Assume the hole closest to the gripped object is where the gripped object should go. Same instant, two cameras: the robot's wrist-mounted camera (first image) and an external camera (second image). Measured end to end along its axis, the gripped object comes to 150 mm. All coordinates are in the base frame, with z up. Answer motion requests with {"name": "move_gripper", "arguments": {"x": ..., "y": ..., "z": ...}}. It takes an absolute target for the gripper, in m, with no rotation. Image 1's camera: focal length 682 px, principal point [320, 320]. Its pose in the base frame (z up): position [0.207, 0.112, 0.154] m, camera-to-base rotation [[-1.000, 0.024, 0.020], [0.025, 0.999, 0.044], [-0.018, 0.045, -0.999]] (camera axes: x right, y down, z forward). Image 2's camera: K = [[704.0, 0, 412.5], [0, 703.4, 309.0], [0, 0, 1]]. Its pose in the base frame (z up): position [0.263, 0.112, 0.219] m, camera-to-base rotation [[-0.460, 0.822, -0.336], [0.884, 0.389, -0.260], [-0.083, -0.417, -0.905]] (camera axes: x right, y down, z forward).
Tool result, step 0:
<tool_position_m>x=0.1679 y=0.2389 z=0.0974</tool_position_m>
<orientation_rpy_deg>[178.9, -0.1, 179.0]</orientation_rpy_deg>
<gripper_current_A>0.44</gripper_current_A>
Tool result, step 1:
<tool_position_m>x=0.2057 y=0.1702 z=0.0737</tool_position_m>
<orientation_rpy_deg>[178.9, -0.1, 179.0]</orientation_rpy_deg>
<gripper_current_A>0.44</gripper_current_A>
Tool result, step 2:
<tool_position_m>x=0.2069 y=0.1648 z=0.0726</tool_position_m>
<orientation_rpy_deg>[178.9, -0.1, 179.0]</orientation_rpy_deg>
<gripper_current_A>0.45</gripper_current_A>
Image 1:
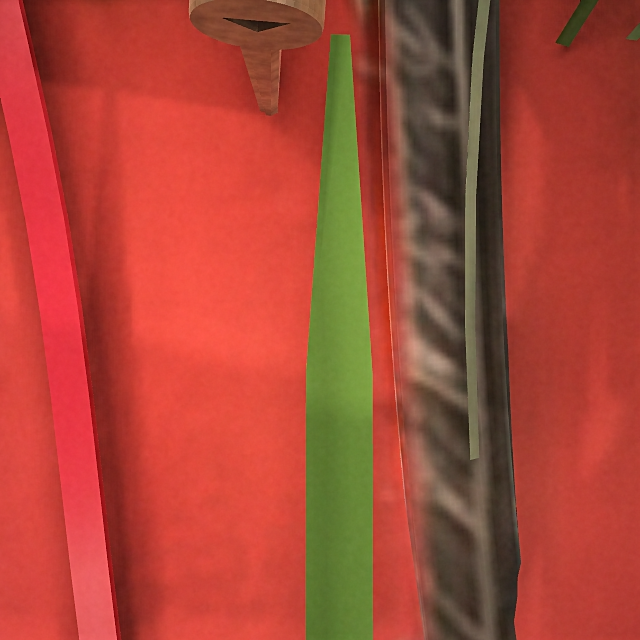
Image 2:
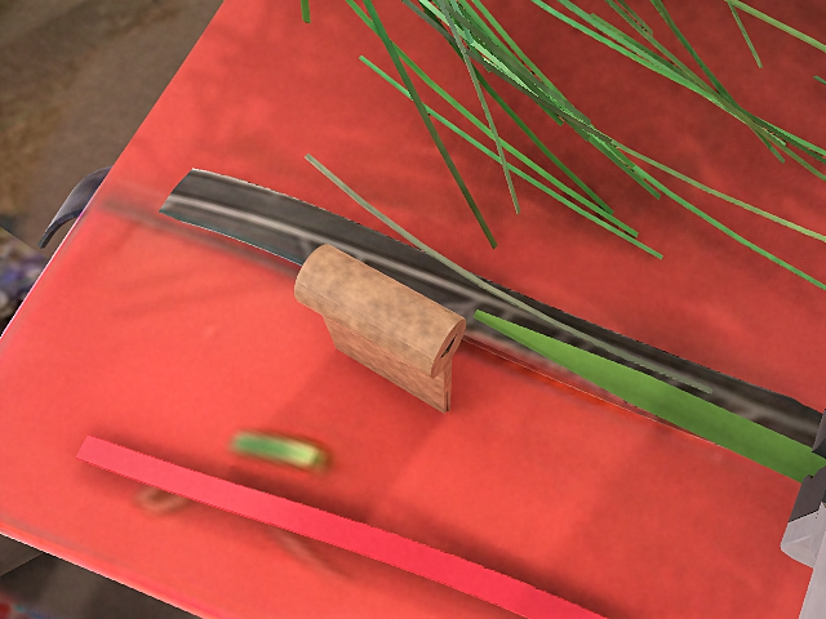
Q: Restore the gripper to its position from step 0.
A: {"name": "move_gripper", "arguments": {"x": 0.1679, "y": 0.2389, "z": 0.0974}}
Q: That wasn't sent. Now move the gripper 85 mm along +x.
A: {"name": "move_gripper", "arguments": {"x": 0.2919, "y": 0.1648, "z": 0.0726}}
